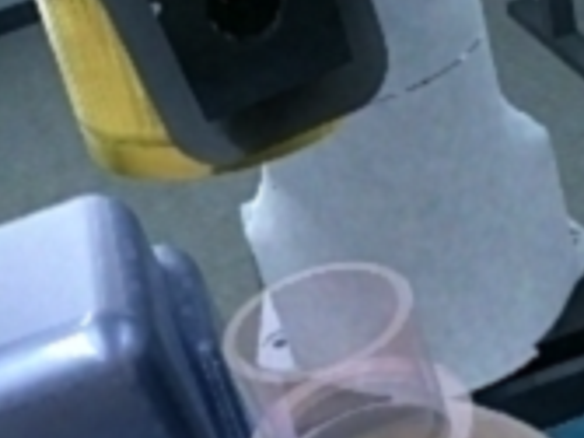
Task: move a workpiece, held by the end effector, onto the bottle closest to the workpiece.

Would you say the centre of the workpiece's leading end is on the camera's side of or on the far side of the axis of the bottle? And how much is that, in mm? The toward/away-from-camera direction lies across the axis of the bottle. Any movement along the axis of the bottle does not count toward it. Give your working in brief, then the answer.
Bottom at (224, 117), bottle at (316, 317)
Gap along the axis ≈ 26.7 mm
Pushed straight on, it lands at (298, 308)
Its miss has a component of 14.7 px away from the camera
Scale that way ≈ 4.17 px/mm
Offset = 14.7 / 4.17 = 3.5 mm
Answer: far side, 3.5 mm
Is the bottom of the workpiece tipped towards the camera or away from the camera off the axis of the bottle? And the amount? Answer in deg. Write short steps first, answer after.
If it were straight, the workpiece would be seen about 69° from end-on
It's seen about 70° from end-on
Its rear end leans 70 - 69 = 1° away from the camera, so its bottom points towards the camera
Answer: towards, 1°
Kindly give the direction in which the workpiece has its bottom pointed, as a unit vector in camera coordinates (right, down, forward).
[0.13, 0.76, 0.64]
